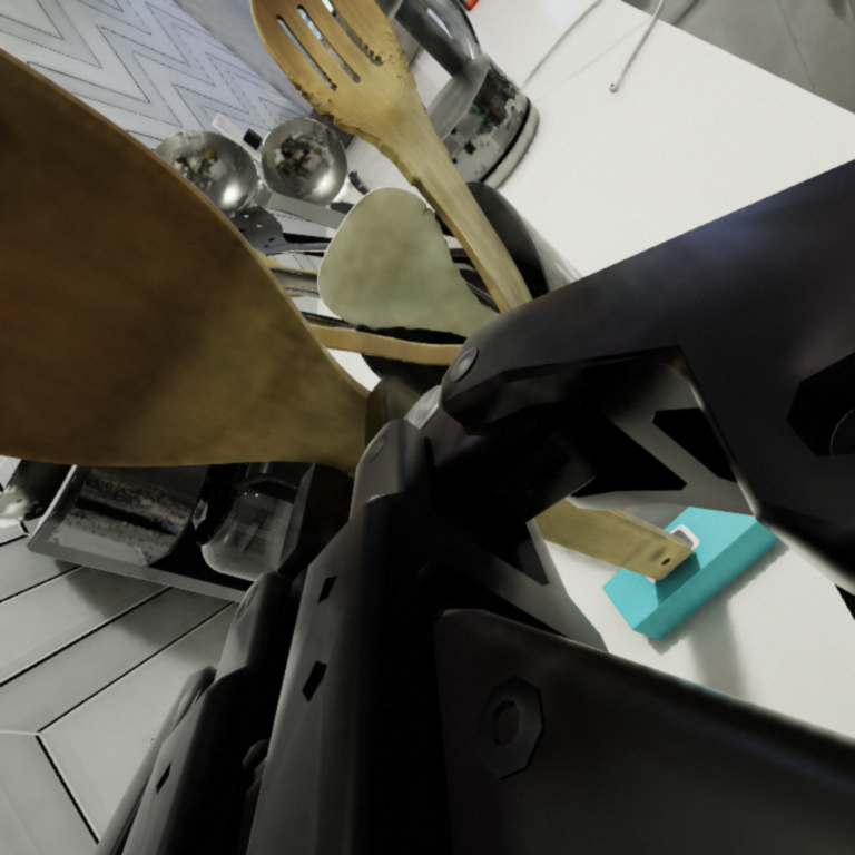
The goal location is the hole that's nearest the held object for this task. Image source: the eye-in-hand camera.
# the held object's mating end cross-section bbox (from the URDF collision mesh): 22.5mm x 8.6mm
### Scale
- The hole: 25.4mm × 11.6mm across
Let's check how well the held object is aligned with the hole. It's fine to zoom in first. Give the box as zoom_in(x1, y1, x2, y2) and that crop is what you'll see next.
zoom_in(570, 450, 760, 640)
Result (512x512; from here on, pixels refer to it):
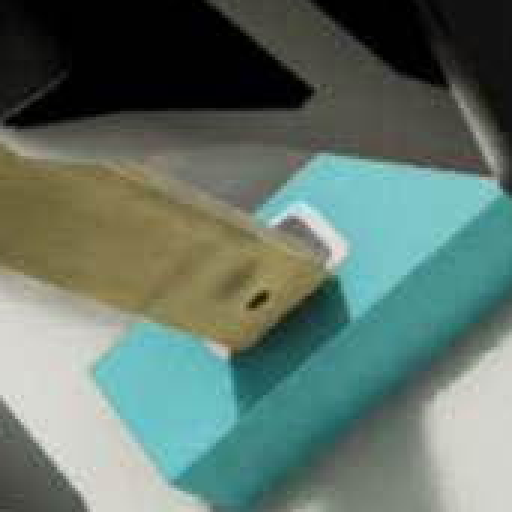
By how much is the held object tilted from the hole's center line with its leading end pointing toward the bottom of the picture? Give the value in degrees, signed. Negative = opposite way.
-3
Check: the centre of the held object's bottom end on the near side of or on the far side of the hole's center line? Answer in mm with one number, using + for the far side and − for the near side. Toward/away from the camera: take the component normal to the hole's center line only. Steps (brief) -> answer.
Leading end at [274, 297], hole at [261, 278]
Gap along the axis ≈ 1.3 mm
Pushed straight in, it lands at [277, 298]
Its miss has a component of 24.3 px to the near side
Scale that way ≈ 5.54 px/mm
Offset = 24.3 / 5.54 = 4.4 mm
Final answer: -4.4
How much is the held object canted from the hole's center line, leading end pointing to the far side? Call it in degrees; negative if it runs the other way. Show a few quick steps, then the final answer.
If it were straight, the held object would be seen about 28° from end-on
It's seen about 23° from end-on
Its rear end leans 28 - 23 = 5° to the near side, so its leading end points to the far side
Final answer: 5
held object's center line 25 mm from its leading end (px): [214, 271]
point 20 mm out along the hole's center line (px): [206, 246]
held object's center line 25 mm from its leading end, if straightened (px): [204, 257]
